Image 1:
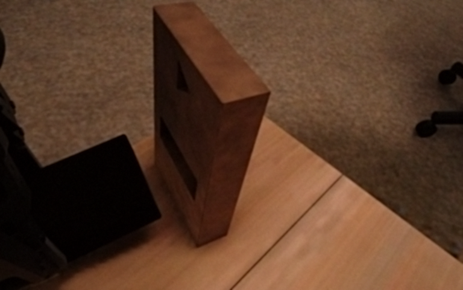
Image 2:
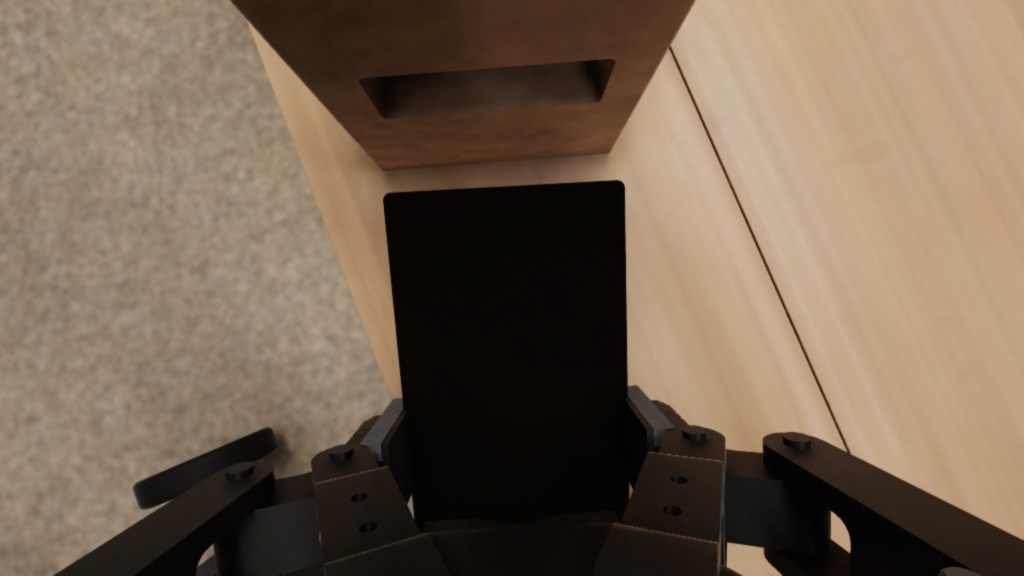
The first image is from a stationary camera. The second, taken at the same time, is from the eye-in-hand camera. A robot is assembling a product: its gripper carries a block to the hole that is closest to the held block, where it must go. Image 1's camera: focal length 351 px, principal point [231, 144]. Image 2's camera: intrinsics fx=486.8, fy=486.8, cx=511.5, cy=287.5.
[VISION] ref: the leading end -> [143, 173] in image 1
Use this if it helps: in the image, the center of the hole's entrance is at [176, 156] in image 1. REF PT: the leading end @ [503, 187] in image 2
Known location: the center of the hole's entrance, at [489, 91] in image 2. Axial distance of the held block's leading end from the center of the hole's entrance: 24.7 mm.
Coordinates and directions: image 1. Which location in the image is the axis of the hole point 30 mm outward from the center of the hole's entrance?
[134, 169]

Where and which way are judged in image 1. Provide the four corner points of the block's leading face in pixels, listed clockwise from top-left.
[124, 132], [133, 150], [162, 218], [155, 203]

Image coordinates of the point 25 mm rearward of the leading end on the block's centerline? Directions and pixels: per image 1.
[107, 190]

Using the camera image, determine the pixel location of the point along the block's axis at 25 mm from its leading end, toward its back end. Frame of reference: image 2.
[508, 278]

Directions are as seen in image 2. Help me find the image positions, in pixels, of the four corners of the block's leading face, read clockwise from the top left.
[380, 192], [626, 179], [608, 182], [399, 194]

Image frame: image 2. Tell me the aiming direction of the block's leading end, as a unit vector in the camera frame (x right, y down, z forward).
[-0.05, -0.98, -0.17]

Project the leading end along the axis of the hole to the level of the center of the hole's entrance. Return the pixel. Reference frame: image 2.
[496, 99]

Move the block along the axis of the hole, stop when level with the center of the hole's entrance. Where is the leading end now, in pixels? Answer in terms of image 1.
[177, 163]

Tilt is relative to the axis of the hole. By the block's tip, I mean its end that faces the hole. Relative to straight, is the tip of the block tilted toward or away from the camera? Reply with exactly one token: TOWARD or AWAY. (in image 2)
TOWARD

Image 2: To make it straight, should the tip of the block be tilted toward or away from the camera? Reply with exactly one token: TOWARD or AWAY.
AWAY

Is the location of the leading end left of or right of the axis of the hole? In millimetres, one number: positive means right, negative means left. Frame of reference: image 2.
1.9

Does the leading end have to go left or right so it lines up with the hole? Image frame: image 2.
left

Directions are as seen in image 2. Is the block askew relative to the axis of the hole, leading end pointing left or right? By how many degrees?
1° right

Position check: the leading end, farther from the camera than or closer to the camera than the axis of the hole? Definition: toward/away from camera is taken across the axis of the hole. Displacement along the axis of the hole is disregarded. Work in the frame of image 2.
farther

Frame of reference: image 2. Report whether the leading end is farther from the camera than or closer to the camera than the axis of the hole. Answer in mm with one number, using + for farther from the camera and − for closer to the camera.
4.7

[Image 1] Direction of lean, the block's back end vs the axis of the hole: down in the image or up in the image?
down
